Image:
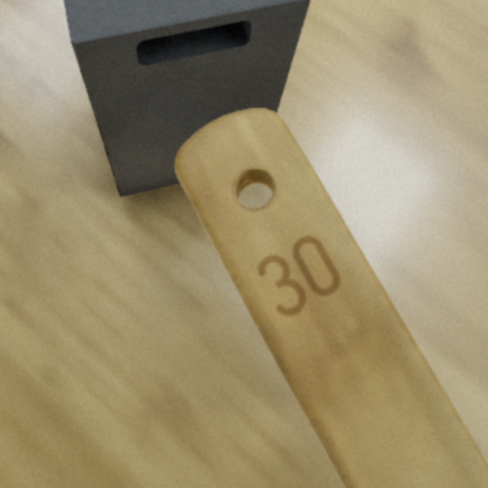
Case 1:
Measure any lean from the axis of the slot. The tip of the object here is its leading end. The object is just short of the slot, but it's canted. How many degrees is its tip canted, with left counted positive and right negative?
+13°
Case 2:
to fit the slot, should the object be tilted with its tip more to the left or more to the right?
right
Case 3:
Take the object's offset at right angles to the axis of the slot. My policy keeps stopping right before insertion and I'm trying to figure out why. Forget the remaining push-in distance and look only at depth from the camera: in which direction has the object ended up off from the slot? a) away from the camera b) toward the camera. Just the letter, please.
a
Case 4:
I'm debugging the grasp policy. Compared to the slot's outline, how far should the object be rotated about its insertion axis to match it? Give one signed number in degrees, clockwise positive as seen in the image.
8°
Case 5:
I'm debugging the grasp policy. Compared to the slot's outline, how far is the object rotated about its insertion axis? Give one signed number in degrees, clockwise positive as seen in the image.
-8°
